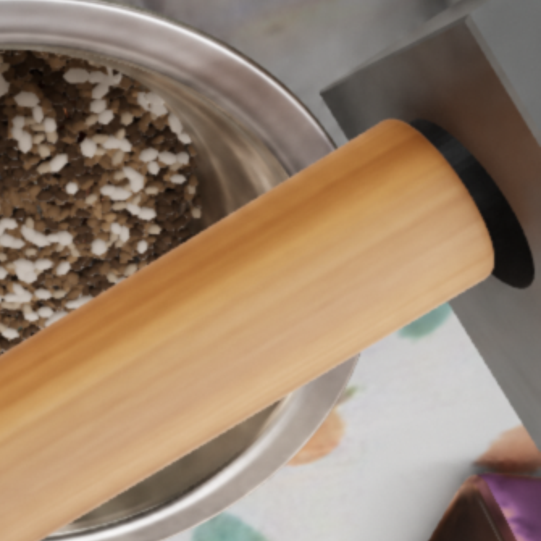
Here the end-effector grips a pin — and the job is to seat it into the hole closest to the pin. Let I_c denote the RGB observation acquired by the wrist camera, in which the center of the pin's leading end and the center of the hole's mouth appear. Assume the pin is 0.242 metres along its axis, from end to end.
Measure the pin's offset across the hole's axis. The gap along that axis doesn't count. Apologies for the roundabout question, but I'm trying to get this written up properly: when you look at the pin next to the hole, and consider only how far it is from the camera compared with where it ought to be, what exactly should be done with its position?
Move it closer to the camera

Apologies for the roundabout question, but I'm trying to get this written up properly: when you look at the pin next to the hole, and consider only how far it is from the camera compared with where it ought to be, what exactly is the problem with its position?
It's too far from the camera

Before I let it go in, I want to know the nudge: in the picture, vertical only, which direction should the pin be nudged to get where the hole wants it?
Down

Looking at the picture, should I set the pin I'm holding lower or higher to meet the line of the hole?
lower

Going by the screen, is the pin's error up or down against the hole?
The error is up on the screen.
